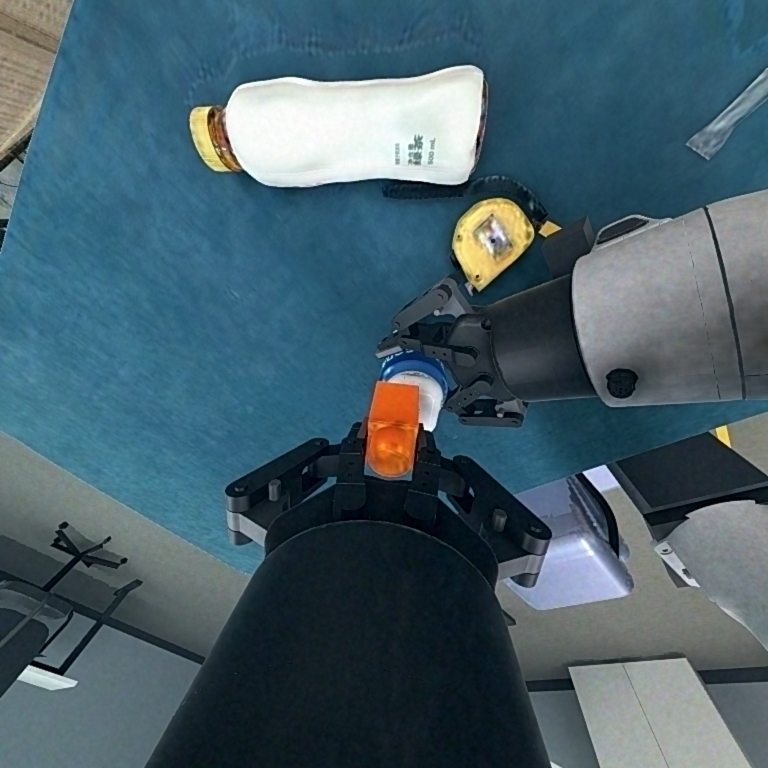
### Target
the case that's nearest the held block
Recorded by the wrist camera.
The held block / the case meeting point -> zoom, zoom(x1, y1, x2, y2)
zoom(310, 330, 490, 510)
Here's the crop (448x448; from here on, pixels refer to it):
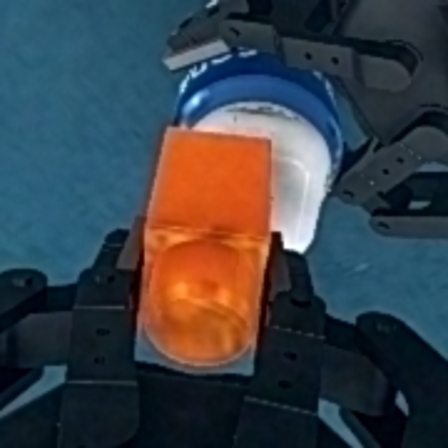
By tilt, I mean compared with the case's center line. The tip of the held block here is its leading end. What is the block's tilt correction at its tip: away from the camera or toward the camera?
The tip needs 4° away from the camera.
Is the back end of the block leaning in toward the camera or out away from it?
away
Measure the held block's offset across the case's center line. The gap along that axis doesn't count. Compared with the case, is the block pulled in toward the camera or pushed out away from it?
Pulled in
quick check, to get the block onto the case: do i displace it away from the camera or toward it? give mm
away from the camera, 3.3 mm
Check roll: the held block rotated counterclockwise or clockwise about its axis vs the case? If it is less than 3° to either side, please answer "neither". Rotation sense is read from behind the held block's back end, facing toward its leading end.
neither
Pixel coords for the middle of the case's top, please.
[251, 207]
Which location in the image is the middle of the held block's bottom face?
[209, 212]
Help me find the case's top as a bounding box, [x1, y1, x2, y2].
[193, 147, 315, 263]
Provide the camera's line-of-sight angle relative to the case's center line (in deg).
37°
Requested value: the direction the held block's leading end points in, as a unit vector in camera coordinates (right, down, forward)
[0.11, -0.57, 0.81]
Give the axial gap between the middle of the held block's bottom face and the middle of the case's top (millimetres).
9.4 mm
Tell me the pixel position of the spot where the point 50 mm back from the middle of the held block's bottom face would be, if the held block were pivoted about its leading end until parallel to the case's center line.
[191, 337]
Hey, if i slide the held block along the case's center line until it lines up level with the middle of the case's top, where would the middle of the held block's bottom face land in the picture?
[212, 194]
